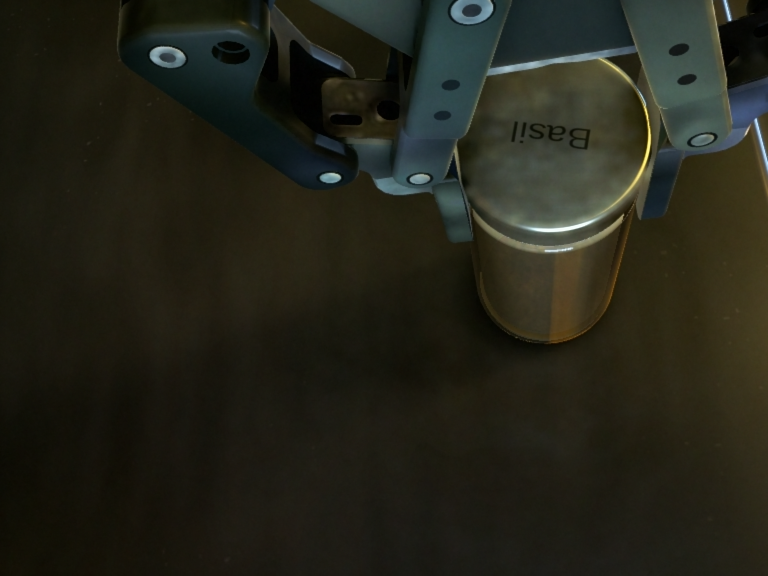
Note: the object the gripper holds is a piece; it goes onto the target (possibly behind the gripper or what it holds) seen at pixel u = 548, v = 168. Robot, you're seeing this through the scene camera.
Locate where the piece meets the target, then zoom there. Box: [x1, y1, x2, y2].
[390, 10, 690, 310]
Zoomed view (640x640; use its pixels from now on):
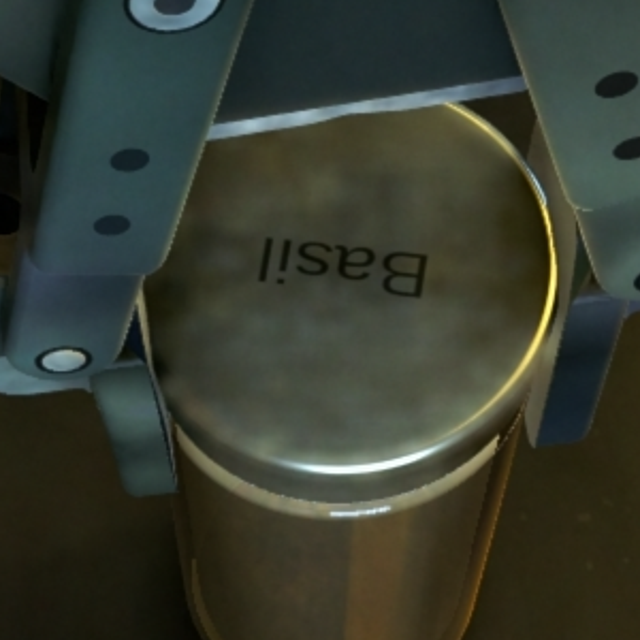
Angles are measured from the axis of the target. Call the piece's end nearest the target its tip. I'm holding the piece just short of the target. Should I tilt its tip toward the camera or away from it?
Toward the camera.
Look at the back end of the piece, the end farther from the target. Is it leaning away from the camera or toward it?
Toward it
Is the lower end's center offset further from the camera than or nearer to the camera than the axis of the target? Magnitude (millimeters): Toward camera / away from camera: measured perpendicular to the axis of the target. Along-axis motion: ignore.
0 mm
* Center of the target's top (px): (338, 337)
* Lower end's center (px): (341, 315)
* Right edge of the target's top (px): (534, 339)
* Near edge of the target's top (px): (331, 507)
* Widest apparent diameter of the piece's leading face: 403 px
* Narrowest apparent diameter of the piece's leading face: 370 px
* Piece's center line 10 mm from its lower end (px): (341, 281)
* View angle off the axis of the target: 30°
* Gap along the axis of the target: 4 mm
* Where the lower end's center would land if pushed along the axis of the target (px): (340, 334)
